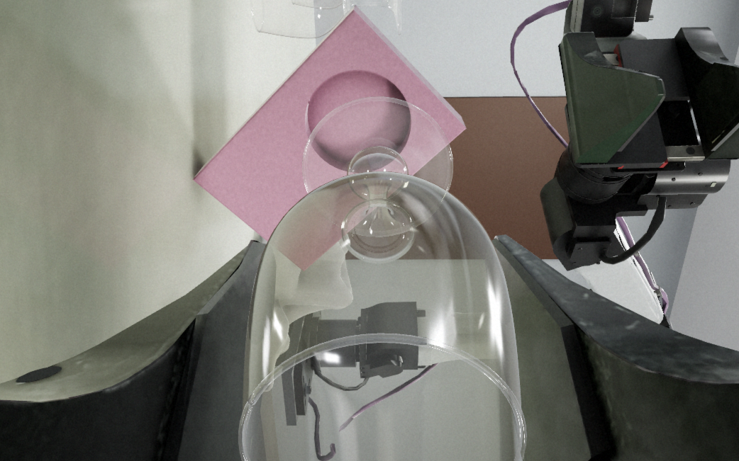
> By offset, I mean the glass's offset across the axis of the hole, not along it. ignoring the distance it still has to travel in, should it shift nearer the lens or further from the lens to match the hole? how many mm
further from the lens, 13.0 mm
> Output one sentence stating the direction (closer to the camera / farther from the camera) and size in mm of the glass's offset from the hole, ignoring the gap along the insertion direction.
The glass is 13.0 mm closer to the camera.
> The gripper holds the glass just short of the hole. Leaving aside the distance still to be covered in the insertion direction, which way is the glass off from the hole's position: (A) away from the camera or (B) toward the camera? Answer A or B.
B
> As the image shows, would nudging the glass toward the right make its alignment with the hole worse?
Yes
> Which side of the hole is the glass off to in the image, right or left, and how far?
Right, 10.4 mm
